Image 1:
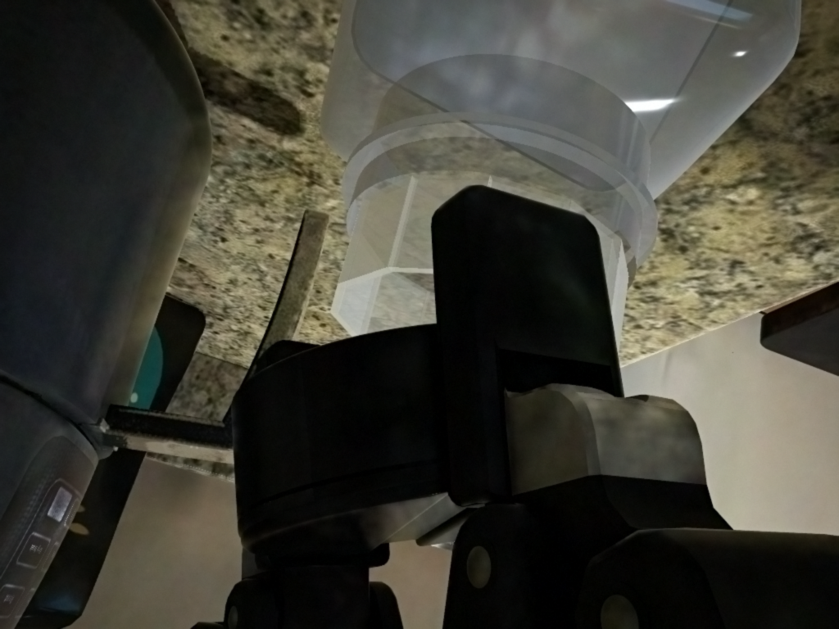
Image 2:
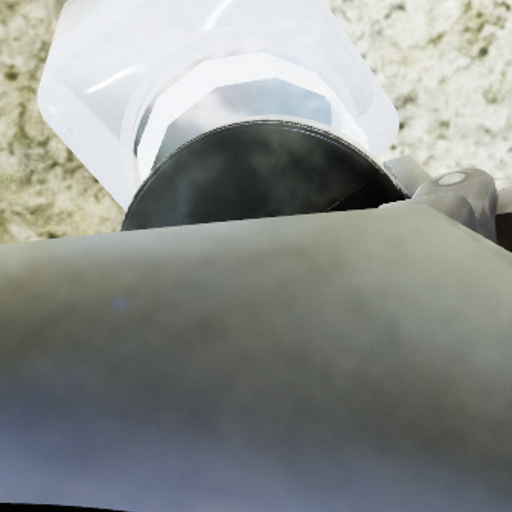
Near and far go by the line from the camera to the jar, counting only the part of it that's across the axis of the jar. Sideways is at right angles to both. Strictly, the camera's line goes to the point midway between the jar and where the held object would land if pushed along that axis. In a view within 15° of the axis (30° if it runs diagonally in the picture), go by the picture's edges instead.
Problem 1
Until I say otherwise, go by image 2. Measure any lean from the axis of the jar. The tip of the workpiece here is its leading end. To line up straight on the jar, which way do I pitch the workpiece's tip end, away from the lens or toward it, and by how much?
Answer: Toward the lens, 19°

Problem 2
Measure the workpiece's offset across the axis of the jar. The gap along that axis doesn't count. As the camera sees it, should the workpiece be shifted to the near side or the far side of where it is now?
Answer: the near side

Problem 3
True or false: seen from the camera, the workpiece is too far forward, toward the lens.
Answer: False

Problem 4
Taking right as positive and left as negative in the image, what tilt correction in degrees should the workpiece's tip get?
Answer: -8°

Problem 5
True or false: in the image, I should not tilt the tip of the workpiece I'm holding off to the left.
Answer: False
